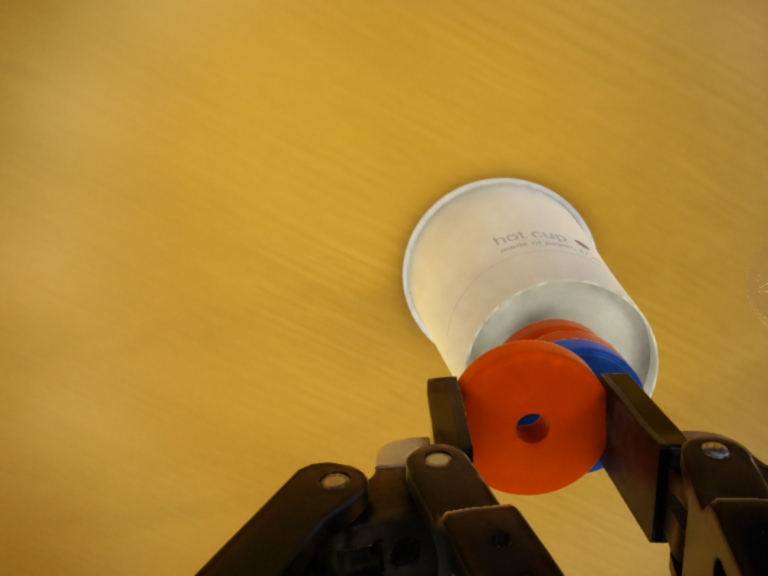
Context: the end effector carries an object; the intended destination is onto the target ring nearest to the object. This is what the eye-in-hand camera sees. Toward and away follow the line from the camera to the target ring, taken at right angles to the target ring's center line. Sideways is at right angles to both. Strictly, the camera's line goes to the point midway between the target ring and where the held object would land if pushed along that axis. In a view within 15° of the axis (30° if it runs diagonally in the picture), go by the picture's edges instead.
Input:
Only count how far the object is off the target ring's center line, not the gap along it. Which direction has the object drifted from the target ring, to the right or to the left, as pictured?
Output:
It has drifted to the left.

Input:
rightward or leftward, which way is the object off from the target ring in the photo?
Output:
leftward

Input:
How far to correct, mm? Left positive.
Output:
-11 mm

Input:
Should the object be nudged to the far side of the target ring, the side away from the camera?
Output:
Yes

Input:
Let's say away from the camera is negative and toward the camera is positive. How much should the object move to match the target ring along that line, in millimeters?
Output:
-15 mm

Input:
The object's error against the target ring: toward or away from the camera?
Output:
Toward
